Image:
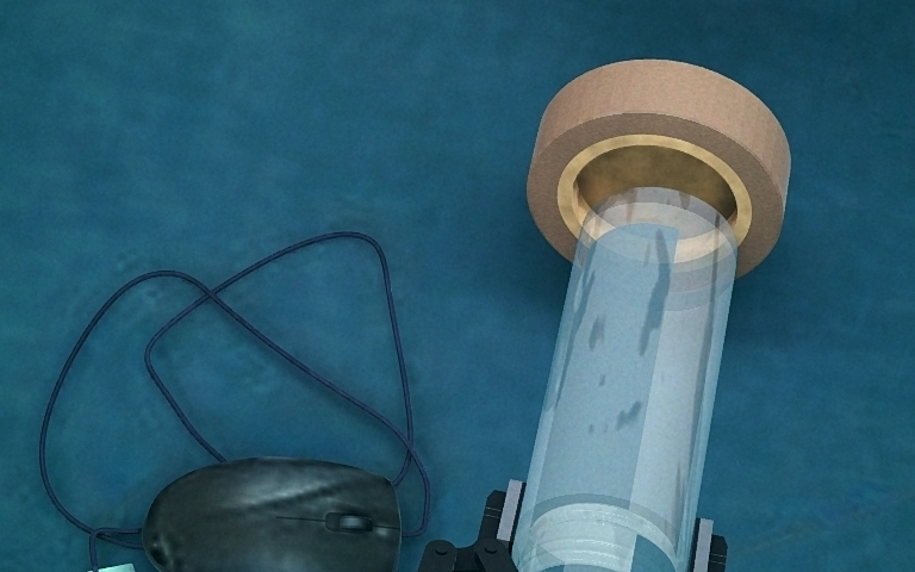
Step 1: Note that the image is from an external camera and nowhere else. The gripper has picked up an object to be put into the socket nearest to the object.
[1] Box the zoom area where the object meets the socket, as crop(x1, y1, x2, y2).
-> crop(240, 2, 810, 572)
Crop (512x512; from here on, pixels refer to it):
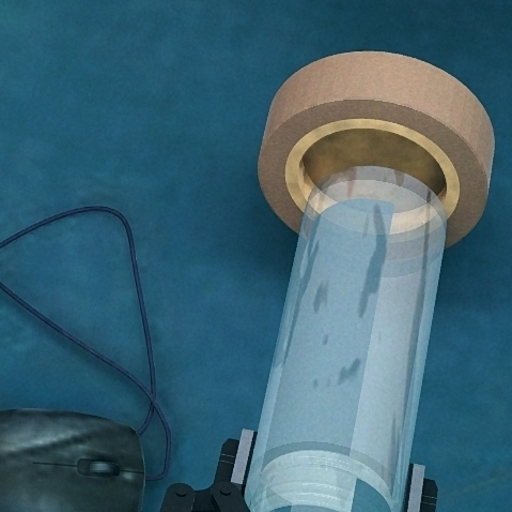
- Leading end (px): [376, 214]
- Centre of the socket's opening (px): [371, 182]
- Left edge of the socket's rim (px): [298, 169]
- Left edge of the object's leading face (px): [307, 201]
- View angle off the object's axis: 48°
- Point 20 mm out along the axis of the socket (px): [366, 213]
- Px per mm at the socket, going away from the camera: 1.5
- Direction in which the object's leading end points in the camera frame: [0.18, -0.74, 0.65]
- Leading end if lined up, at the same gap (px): [370, 188]
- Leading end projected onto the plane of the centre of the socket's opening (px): [377, 208]
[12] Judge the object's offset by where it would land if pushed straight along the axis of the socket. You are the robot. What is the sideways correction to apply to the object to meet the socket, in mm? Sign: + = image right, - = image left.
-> -5 mm
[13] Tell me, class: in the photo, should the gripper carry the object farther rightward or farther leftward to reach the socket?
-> It should carry it farther leftward.
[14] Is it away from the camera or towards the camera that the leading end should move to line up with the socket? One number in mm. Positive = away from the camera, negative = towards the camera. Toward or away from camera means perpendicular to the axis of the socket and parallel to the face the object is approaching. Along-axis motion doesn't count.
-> -17
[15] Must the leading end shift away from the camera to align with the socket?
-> No
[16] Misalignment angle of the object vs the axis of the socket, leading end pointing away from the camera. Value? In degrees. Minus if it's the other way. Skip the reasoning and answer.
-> -1
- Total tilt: 1°
